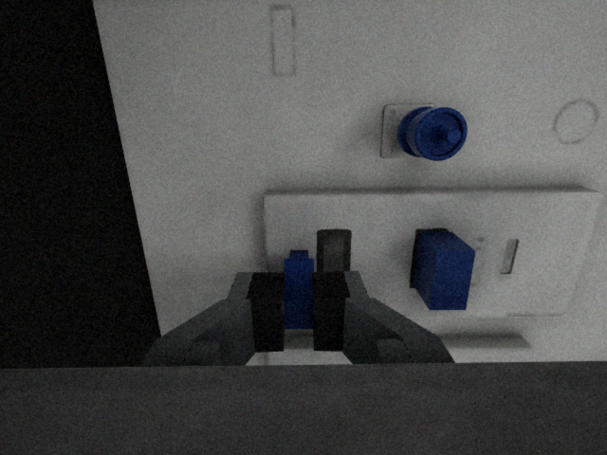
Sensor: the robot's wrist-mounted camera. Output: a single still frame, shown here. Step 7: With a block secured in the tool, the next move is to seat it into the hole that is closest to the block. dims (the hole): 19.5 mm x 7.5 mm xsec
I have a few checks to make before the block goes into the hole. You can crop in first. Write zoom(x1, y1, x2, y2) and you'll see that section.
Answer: zoom(200, 210, 370, 380)
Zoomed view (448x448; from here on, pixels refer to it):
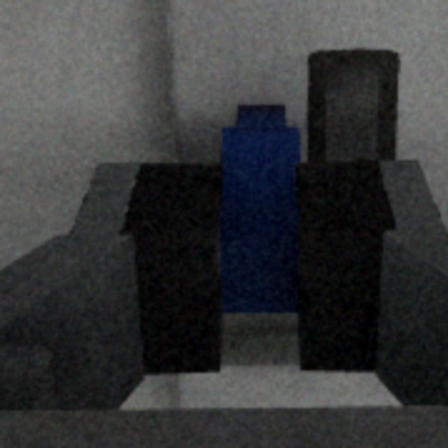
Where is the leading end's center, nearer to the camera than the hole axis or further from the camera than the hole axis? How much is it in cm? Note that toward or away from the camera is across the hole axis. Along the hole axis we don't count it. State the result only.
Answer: further, 0.40 cm
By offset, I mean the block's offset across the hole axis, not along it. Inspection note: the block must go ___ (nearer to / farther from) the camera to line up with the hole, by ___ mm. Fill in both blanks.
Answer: Nearer to, 4.0 mm
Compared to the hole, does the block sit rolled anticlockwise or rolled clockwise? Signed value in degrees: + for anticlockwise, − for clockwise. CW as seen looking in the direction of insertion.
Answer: -1
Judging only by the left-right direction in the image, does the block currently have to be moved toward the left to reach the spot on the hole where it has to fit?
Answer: No
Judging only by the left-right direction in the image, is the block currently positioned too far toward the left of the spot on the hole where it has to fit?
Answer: Yes
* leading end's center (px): [261, 163]
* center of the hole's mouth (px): [352, 131]
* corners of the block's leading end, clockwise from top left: [237, 104], [285, 104], [283, 219], [238, 219]
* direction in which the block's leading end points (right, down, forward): [-0.01, -0.35, 0.94]
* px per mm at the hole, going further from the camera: 6.4
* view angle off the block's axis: 29°
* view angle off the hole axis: 26°
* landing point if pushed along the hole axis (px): [261, 161]
